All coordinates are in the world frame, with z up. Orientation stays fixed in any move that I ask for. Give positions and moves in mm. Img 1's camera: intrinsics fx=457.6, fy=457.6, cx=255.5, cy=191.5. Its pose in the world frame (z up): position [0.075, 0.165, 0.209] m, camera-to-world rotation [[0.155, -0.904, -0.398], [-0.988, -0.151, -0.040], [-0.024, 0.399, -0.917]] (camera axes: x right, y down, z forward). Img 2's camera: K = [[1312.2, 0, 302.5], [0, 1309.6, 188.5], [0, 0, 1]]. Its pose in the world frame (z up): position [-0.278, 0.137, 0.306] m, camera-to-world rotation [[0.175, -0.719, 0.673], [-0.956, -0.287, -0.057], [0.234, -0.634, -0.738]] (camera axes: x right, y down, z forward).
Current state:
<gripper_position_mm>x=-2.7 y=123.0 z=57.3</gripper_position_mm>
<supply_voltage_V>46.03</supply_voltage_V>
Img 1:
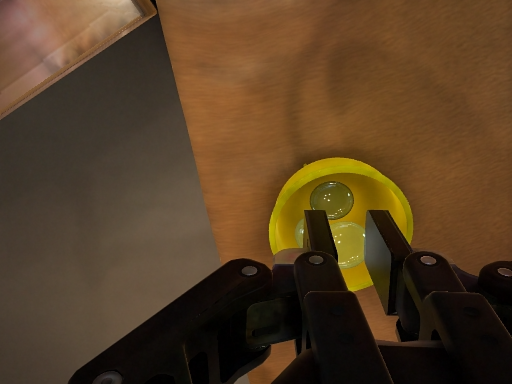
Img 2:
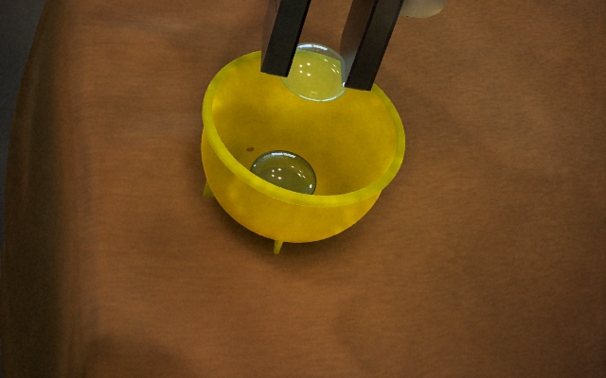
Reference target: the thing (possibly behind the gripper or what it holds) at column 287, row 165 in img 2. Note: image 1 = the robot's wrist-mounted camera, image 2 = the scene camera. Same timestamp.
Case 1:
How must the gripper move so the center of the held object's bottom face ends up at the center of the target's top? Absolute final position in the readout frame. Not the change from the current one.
x=-4.2 y=121.5 z=22.0
